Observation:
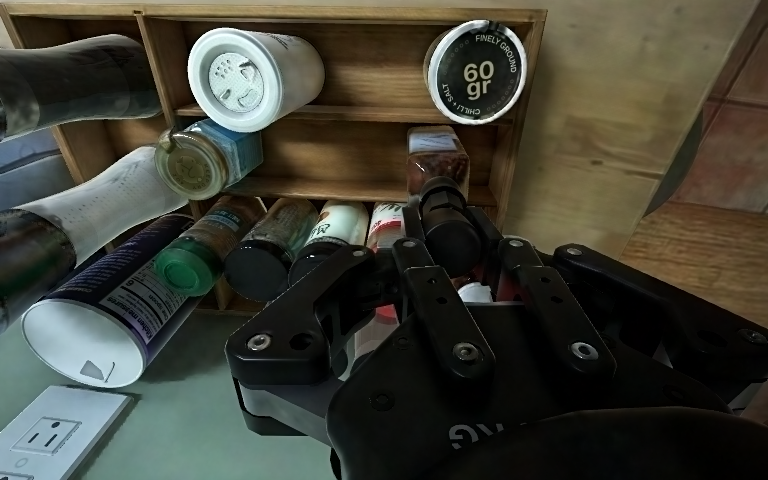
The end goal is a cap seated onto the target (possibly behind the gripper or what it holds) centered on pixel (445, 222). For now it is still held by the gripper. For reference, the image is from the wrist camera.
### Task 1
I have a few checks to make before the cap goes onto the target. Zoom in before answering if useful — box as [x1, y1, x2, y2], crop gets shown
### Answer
[380, 180, 480, 280]
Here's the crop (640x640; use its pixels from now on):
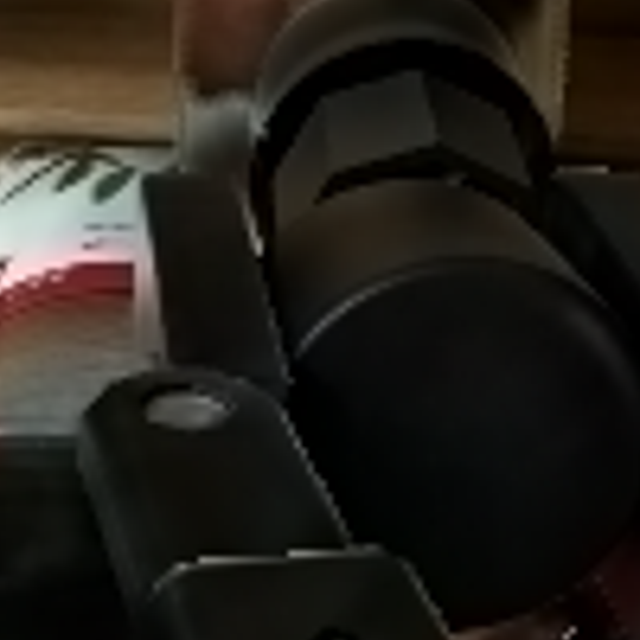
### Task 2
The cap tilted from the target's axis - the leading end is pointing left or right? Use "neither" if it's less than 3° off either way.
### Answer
left
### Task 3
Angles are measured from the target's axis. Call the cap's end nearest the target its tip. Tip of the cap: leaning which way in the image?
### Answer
Left
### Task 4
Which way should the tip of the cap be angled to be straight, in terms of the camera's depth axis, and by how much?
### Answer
Toward the camera, 6°
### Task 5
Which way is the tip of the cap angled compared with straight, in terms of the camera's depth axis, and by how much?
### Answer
Away from the camera, 6°
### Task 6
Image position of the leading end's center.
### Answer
(398, 348)
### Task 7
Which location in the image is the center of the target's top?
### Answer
(416, 270)
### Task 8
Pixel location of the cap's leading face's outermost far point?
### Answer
(432, 503)
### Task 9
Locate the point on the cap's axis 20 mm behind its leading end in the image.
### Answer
(457, 454)
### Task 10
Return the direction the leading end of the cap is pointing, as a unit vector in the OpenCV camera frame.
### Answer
[-0.03, -0.36, 0.93]
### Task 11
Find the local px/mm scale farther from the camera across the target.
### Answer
11.4
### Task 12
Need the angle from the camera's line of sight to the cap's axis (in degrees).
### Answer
23°
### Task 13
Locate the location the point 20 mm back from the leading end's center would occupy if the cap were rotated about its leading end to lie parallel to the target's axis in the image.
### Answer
(425, 492)
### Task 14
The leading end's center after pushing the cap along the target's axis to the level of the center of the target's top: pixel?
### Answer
(385, 275)
